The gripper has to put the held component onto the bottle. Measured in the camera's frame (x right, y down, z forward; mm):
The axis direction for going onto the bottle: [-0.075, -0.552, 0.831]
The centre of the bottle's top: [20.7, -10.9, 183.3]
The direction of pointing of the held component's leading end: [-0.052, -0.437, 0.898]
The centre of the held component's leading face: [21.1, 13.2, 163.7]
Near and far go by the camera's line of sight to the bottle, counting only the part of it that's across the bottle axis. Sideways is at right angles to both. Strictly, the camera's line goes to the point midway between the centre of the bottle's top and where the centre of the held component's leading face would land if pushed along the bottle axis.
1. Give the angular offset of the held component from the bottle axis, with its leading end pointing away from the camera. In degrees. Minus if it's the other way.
8

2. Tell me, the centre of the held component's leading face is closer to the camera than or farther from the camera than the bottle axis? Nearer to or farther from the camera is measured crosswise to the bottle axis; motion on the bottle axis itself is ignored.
farther

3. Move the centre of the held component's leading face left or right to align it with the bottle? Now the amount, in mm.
right, 4.6 mm
